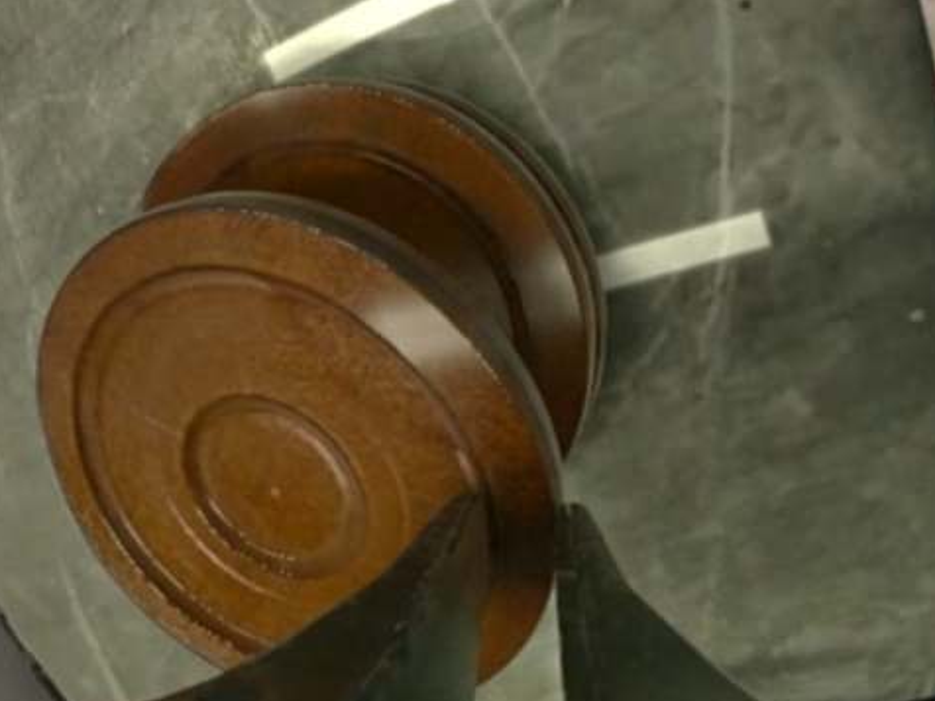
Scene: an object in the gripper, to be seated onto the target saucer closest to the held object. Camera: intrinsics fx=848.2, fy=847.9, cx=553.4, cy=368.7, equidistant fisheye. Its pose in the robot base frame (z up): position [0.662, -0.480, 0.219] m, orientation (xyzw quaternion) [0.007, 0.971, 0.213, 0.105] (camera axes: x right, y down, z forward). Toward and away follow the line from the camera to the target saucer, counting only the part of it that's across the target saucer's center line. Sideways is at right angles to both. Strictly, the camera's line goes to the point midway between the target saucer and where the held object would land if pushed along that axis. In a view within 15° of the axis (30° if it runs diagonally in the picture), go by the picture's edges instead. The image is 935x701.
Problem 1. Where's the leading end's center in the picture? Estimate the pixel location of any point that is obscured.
(288, 469)
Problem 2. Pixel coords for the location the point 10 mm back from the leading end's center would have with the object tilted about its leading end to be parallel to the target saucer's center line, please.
(264, 496)
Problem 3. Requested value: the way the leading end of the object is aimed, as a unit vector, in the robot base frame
[0.00, 0.00, -1.00]
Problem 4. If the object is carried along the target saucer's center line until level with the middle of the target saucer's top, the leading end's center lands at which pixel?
(344, 405)
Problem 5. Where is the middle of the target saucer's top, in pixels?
(330, 344)
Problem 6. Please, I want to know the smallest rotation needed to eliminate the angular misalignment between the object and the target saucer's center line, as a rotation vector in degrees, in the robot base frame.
[0, 0, 0]
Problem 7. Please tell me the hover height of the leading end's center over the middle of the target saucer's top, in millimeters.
28
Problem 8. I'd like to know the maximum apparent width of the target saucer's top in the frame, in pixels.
510
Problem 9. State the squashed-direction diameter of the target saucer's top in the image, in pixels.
425
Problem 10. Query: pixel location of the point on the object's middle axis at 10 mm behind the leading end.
(264, 496)
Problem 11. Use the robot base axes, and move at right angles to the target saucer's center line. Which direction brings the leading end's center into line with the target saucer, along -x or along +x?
+x
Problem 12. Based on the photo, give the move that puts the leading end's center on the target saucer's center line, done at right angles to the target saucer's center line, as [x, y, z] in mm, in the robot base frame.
[0.8, -14.7, 0.0]
